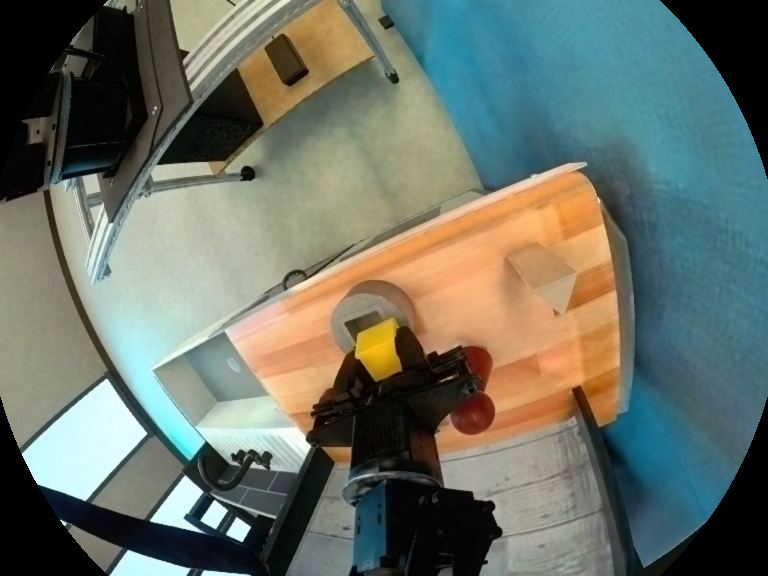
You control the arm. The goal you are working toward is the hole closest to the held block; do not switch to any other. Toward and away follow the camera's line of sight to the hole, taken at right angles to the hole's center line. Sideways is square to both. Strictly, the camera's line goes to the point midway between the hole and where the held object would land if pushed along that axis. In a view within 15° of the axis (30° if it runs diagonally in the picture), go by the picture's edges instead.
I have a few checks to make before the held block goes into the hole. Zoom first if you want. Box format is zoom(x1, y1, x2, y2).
zoom(330, 260, 470, 400)
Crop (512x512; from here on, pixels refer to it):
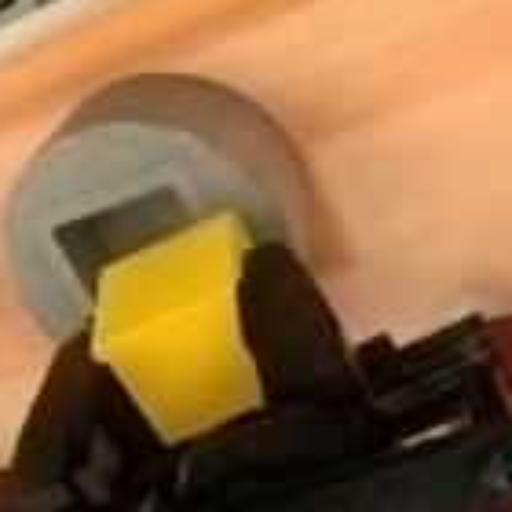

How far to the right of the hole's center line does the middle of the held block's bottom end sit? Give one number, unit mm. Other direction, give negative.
12.7

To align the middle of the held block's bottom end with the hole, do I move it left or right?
left

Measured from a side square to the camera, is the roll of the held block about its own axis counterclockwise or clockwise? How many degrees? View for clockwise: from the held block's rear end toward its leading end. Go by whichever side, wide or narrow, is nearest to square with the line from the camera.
26° counterclockwise

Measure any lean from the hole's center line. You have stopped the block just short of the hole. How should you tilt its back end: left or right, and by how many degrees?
Left, 12°

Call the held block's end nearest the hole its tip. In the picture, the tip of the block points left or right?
left

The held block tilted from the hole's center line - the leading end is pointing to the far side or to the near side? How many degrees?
6° to the far side

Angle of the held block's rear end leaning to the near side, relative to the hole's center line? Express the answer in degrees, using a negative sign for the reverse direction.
6

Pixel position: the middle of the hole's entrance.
(143, 267)

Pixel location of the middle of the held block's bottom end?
(199, 293)

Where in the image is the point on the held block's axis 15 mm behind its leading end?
(200, 335)

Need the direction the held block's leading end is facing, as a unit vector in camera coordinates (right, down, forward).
[-0.01, -0.36, 0.93]

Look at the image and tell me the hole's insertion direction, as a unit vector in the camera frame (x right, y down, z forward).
[0.22, -0.37, 0.90]

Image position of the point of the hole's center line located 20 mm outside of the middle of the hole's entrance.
(115, 320)

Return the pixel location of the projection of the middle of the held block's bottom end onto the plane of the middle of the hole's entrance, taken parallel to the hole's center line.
(204, 280)

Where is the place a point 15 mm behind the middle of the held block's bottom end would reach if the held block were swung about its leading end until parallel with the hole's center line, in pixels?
(182, 335)
